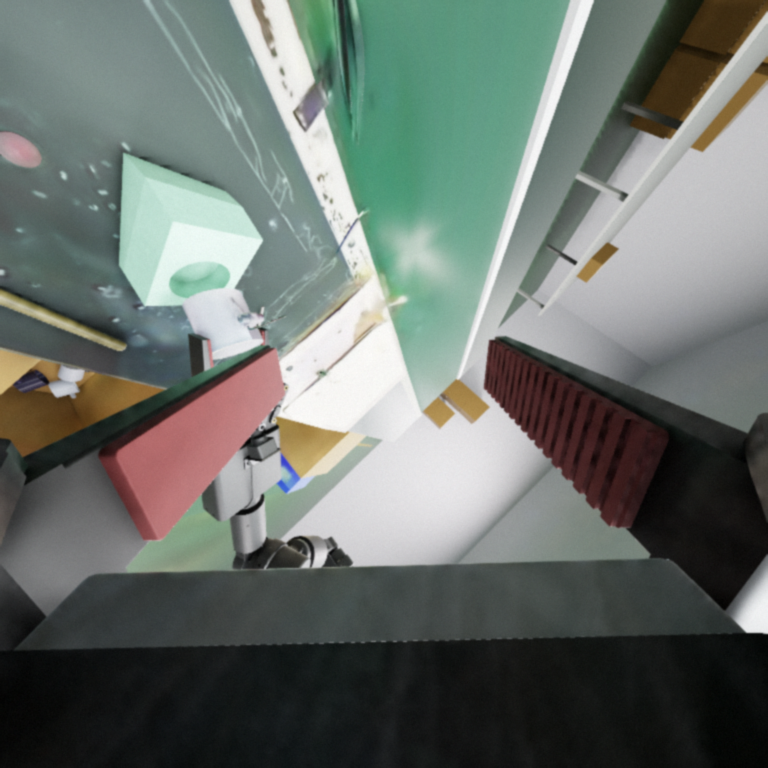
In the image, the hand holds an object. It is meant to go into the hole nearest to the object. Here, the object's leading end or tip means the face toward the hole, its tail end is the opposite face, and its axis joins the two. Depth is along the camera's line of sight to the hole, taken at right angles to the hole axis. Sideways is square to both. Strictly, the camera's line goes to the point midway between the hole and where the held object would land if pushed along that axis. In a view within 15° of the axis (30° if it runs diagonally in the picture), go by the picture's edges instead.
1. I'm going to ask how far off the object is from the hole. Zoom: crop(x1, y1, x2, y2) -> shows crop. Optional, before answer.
crop(130, 250, 270, 390)
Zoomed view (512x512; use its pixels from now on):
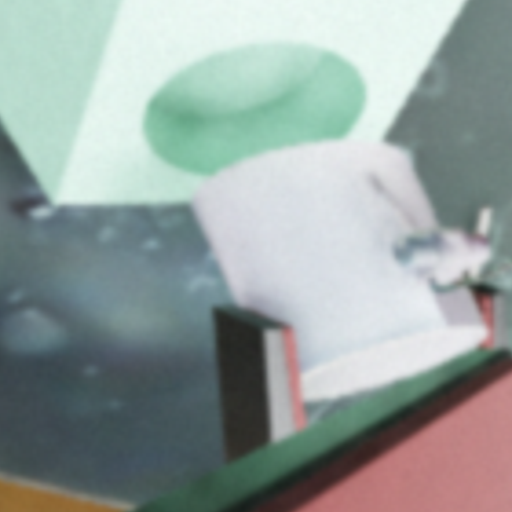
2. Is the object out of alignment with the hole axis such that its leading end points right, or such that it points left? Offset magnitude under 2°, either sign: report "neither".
right
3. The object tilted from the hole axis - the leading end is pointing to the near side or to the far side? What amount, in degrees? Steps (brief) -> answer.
If it were straight, the object would be seen about 59° from end-on
It's seen about 70° from end-on
Its tail end leans 70 - 59 = 11° to the far side, so its leading end points to the near side
Final answer: near side, 11°
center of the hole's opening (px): (262, 114)
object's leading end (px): (305, 183)
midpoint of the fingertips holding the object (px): (371, 294)
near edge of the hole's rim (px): (222, 50)
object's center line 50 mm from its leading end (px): (382, 348)
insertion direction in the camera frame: [-0.53, -0.85, 0.01]
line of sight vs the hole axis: 56°
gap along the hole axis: 23.3 mm
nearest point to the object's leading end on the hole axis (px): (305, 183)
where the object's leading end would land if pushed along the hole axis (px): (262, 114)
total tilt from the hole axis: 13°
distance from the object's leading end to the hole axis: 0.3 mm
